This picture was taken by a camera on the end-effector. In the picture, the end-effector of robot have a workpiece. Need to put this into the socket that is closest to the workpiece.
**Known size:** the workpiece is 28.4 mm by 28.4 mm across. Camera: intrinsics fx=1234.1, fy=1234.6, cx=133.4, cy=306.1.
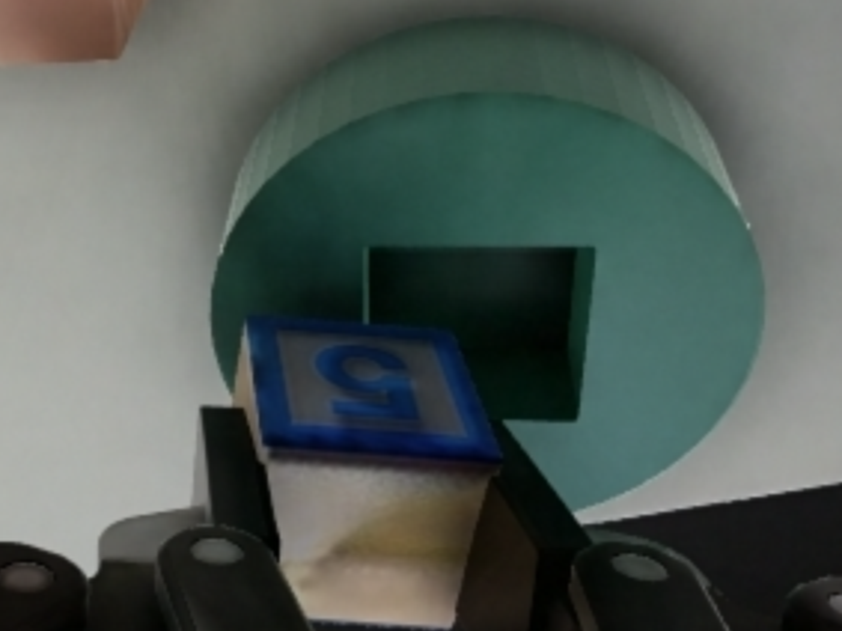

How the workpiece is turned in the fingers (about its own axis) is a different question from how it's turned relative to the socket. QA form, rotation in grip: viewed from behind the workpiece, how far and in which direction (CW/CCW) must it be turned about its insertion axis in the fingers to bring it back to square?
2° CCW

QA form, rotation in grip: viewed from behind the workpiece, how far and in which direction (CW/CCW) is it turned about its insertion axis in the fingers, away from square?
2° CW
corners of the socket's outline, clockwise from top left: (362, 246), (597, 245), (578, 422), (365, 416)
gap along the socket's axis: 6.6 mm

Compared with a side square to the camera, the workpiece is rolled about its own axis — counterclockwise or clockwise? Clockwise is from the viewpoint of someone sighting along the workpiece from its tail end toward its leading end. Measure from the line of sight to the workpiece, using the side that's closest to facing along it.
clockwise

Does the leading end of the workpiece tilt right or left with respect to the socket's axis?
left
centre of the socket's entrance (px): (473, 337)
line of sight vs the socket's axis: 37°
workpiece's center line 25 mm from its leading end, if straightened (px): (320, 533)
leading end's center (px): (331, 405)
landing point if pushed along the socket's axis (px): (334, 376)
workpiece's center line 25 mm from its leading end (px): (358, 523)

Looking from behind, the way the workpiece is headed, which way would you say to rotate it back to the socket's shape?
Counterclockwise.

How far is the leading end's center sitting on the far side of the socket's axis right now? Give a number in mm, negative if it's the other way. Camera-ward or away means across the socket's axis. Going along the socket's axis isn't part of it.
7.7
